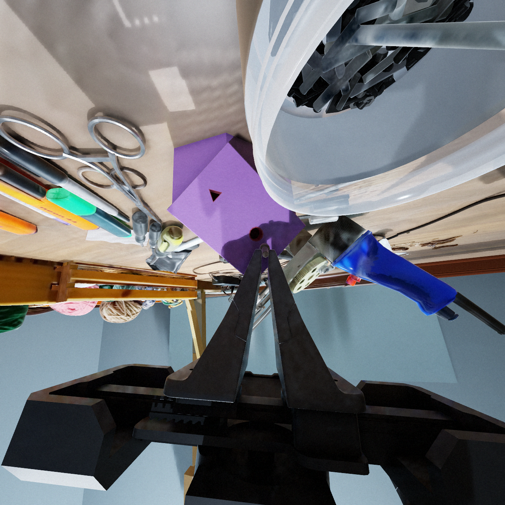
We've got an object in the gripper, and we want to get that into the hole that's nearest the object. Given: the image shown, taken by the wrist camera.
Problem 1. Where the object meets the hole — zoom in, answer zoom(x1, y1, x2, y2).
zoom(210, 190, 310, 290)
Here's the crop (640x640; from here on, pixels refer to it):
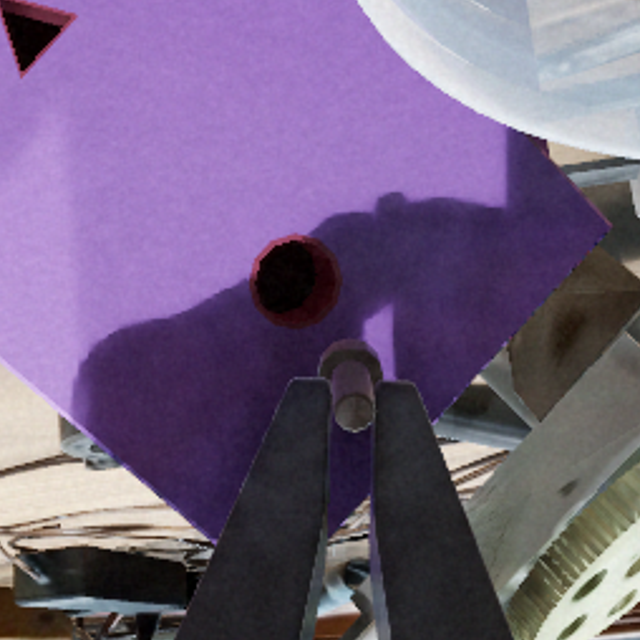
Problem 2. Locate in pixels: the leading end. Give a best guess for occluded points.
[349, 367]
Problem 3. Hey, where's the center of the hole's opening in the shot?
[295, 281]
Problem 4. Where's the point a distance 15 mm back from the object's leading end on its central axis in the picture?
[354, 408]
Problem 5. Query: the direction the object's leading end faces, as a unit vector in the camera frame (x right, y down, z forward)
[0.03, -0.28, 0.96]
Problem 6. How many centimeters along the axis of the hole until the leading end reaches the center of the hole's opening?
Unclear when looking along the axis: roughly 0 to 1.4 cm. A side view would settle it.
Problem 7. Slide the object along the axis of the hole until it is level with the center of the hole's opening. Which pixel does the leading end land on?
[326, 353]
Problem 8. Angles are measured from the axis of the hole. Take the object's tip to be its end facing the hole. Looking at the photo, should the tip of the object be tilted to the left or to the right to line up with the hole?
To the left.
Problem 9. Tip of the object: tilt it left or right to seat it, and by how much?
Left by 13°
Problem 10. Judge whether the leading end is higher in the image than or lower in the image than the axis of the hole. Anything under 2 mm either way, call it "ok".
lower
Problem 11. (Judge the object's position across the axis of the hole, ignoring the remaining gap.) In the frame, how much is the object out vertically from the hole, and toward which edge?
8 mm, toward the bottom edge
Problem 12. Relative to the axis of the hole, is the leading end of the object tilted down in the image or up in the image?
up
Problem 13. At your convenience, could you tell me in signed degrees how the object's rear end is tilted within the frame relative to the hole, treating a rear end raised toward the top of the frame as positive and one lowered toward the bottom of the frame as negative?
-6°
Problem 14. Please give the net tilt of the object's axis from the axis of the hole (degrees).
14°
